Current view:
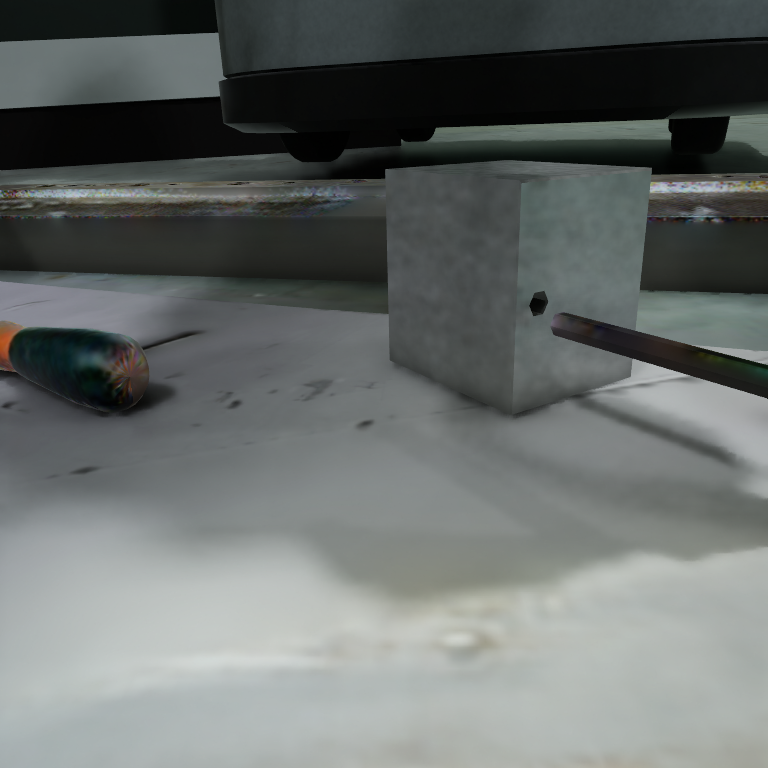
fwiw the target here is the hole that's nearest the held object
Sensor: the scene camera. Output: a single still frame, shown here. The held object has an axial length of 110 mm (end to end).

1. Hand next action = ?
Move the held object 3.1 mm up in the image and 0.9 mm towards the camera. Then guide it straight in.
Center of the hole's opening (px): (538, 303)
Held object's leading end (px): (558, 323)
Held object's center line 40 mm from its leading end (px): (724, 370)
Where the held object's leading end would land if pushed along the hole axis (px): (537, 317)
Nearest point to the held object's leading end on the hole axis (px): (560, 309)
